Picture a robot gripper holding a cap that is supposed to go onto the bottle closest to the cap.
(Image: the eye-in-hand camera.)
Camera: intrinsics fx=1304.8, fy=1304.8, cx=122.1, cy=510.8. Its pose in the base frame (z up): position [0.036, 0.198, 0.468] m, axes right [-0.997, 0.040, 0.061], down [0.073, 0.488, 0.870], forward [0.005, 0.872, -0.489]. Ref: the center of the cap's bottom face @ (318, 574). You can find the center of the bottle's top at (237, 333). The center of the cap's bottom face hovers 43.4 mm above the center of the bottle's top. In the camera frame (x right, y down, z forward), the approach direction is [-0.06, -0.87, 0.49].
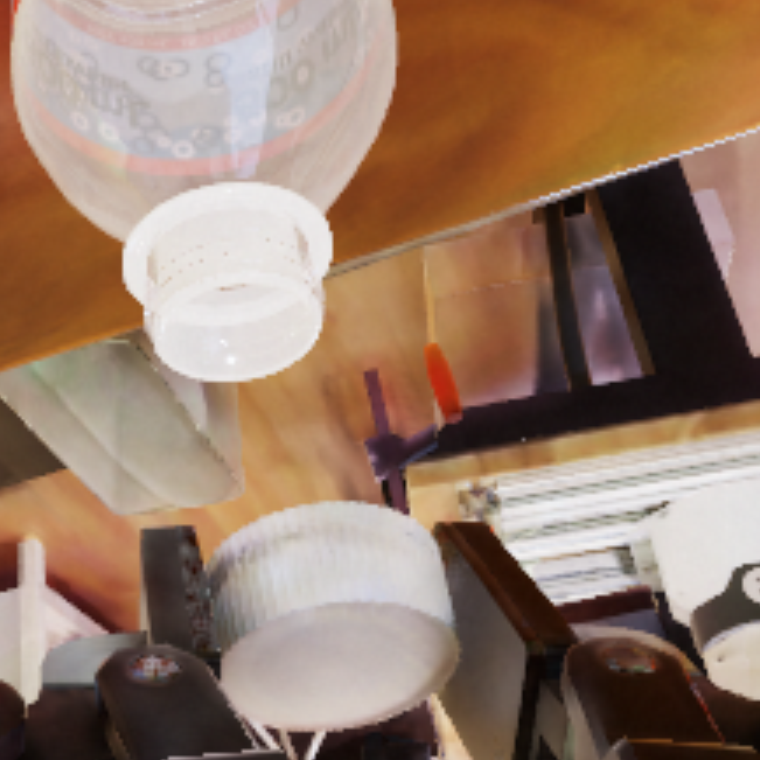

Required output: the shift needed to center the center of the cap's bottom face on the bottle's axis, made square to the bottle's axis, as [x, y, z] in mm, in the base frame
[5.7, 6.1, 0.0]
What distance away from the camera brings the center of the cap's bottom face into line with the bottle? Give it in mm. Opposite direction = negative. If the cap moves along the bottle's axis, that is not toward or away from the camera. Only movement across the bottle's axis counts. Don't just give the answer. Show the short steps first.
Leading end at (318, 574), bottle at (237, 333)
Gap along the axis ≈ 43.4 mm
Pushed straight on, it lands at (278, 304)
Its miss has a component of 21.9 px nearer to the camera
Scale that way ≈ 4.16 px/mm
Offset = 21.9 / 4.16 = 5.3 mm
Final answer: 5.3
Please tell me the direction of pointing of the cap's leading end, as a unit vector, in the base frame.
[0.00, 0.18, -0.98]
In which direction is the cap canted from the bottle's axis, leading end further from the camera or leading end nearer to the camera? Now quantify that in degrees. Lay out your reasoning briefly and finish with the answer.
Leading end at (318, 574)
10 mm back along its center line: (331, 640)
If it were straight, that would be at (329, 647)
The difference has a component of 5.5 px nearer to the camera
At about 3.15 px/mm, that's 5.5 / 3.15 = 1.7 mm
Its back end leans asin(1.7 / 10) = 10° that way, so its leading end points further from the camera
Final answer: further, 10 degrees
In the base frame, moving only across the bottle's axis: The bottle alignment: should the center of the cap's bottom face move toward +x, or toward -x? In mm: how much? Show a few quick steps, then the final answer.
Move to the right ≈ -6.5 mm, along [-0.99, -0.13, 0.00]
Move further from the camera ≈ 5.2 mm, along [-0.13, 0.99, 0.00]
x: -6.5 × -0.99 + 5.2 × -0.13 = 5.8 mm
Final answer: +x, 5.8 mm
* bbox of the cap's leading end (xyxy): [200, 498, 439, 641]
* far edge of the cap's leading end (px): (326, 639)
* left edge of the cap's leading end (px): (200, 592)
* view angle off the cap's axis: 54 degrees
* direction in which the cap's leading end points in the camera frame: [-0.05, -0.77, 0.64]
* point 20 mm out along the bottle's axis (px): (251, 448)
